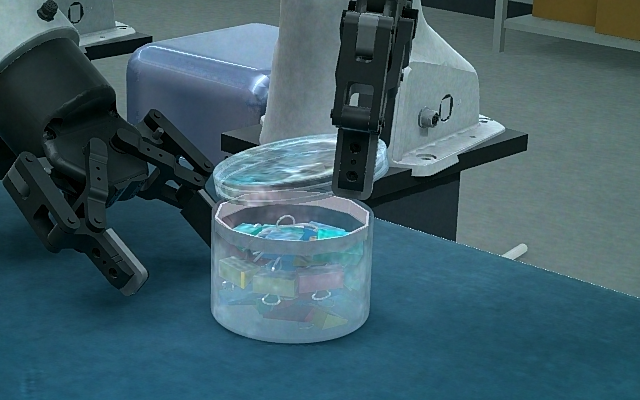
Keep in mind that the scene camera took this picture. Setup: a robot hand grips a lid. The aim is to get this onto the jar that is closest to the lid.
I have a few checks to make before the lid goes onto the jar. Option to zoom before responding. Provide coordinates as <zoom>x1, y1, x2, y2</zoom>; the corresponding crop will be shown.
<zoom>120, 80, 400, 360</zoom>
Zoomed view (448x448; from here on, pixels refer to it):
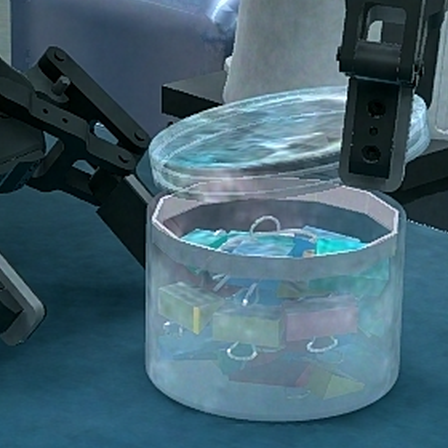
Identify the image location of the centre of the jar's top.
(276, 215)
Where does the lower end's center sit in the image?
(292, 157)
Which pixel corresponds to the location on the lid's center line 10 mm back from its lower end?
(287, 130)
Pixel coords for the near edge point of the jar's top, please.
(274, 258)
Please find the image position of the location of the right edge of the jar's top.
(400, 218)
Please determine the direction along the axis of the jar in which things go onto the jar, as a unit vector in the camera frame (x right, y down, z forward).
[-0.03, 0.95, 0.32]
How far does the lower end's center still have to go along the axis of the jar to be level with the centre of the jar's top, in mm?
29 mm
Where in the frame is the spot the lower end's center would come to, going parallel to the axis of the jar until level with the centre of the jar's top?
(289, 232)
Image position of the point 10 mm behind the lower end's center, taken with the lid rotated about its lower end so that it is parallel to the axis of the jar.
(292, 130)
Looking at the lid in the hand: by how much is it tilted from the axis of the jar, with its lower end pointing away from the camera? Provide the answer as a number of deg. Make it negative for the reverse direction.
-2
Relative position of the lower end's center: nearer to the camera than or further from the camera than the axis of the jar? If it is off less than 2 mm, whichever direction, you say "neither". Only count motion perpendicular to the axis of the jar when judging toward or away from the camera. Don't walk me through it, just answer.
Nearer
